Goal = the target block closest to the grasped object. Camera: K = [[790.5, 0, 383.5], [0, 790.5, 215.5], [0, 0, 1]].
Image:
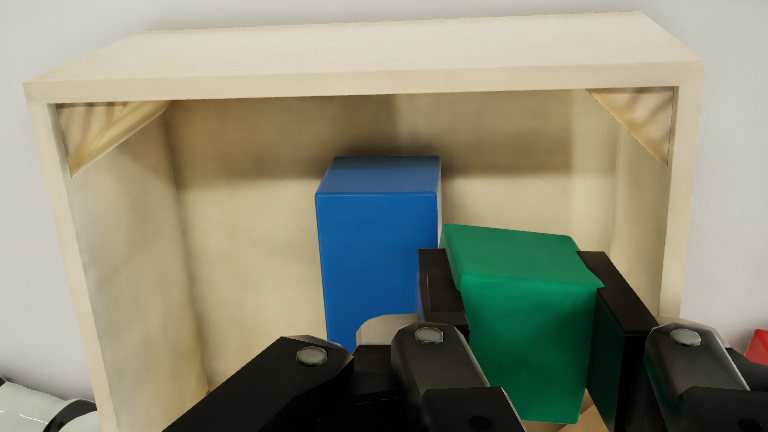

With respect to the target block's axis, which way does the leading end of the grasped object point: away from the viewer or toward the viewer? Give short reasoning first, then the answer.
Leading end at [496, 291]
20 mm back along its center line: [513, 333]
If it were straight, that would be at [497, 338]
The difference has a component of 6.5 px toward the viewer
At about 4.29 px/mm, that's 6.5 / 4.29 = 1.5 mm
Its back end leans asin(1.5 / 20) = 4° that way, so its leading end points away from the viewer
=> Away
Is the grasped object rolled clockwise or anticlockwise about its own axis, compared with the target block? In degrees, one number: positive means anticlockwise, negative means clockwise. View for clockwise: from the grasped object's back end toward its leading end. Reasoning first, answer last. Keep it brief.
Across its leading end, its midline runs from [432, 285] to [559, 297]
Matched to the target block, that would run from [431, 295] to [560, 287]
So it's rolled about 10° clockwise
=> -10
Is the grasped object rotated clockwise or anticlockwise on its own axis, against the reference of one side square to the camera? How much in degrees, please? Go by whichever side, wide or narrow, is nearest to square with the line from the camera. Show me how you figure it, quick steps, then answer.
Across its leading end, its midline runs from [432, 285] to [559, 297]
Square to the camera, that would run from [436, 315] to [557, 267]
So it's rolled about 30° clockwise
=> 30° clockwise
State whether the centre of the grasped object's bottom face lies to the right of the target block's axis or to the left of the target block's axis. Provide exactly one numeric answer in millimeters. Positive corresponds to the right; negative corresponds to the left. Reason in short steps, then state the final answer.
Leading end at [496, 291], target block at [380, 305]
Gap along the axis ≈ 13.0 mm
Pushed straight on, it lands at [495, 265]
Its miss has a component of 109.3 px to the right
Scale that way ≈ 4.09 px/mm
Offset = 109.3 / 4.09 = 26.7 mm
=> 26.7
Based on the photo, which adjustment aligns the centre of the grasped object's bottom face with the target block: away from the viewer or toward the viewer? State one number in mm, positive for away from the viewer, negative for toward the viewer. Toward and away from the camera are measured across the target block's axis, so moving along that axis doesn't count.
15.1
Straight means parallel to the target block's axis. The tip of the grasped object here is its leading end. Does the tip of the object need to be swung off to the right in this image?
Yes.
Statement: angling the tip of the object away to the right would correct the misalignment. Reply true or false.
true
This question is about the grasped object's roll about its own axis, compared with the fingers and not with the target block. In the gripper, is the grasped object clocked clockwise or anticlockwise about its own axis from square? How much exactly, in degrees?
6° clockwise
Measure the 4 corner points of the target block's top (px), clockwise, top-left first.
[311, 193], [436, 192], [443, 407], [331, 404]
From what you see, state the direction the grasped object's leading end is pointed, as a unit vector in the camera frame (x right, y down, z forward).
[-0.04, -0.33, 0.94]
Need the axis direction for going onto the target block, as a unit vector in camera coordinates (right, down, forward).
[0.12, -0.39, 0.91]
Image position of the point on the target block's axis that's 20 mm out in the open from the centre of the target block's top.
[369, 349]
